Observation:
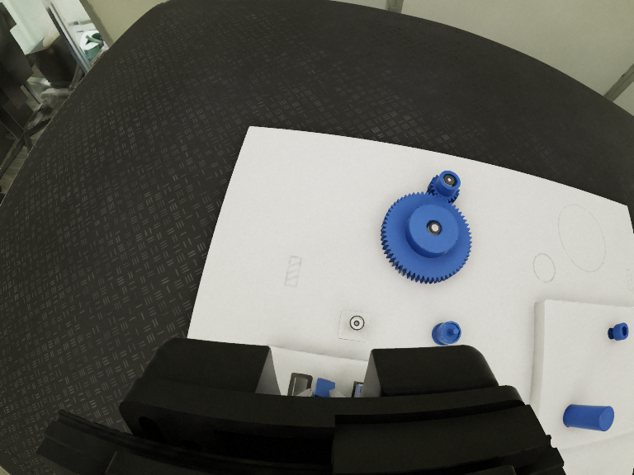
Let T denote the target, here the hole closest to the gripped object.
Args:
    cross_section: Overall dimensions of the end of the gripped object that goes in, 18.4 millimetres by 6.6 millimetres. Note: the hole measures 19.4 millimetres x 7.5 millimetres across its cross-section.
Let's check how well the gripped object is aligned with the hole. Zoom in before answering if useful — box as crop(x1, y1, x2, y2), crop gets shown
crop(270, 340, 380, 450)
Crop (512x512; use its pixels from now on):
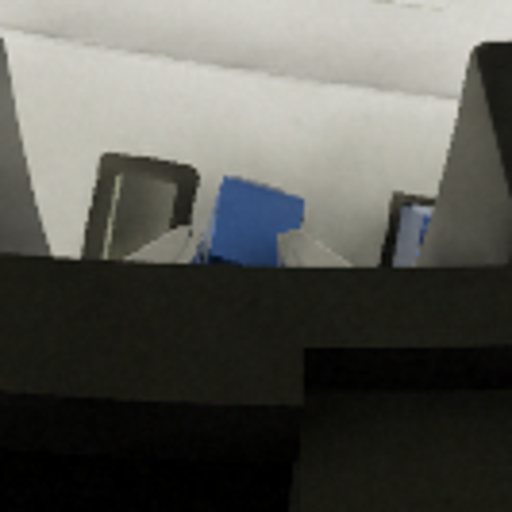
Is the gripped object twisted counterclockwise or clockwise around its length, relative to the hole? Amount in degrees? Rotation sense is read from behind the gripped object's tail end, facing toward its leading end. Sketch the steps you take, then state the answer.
Across its leading end, its midline runs from [209, 243] to [261, 258]
Matched to the hole, that would run from [208, 247] to [262, 255]
So it's rolled about 8° clockwise
=> clockwise, 8°
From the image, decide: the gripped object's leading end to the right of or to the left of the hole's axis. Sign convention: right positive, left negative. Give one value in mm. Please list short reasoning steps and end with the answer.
Leading end at [235, 251], hole at [133, 254]
Gap along the axis ≈ 1.3 mm
Pushed straight in, it lands at [235, 250]
Its miss has a component of 101.7 px right
Scale that way ≈ 8.36 px/mm
Offset = 101.7 / 8.36 = 12.2 mm
=> 12.2
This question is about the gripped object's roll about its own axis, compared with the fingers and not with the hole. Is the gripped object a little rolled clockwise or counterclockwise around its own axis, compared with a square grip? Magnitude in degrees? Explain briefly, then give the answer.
Across its leading end, its midline runs from [209, 243] to [261, 258]
Square in the fingers, that would run from [207, 250] to [263, 251]
So it's rolled about 16° clockwise
=> clockwise, 16°
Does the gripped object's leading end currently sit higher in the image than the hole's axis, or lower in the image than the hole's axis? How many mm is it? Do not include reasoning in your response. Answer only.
higher, 0.6 mm
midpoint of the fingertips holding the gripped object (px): [234, 258]
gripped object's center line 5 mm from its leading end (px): [235, 260]
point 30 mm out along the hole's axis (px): [116, 285]
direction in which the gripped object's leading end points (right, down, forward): [0.01, 0.25, 0.97]
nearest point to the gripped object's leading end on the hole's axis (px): [133, 255]
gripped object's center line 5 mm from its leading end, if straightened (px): [235, 255]
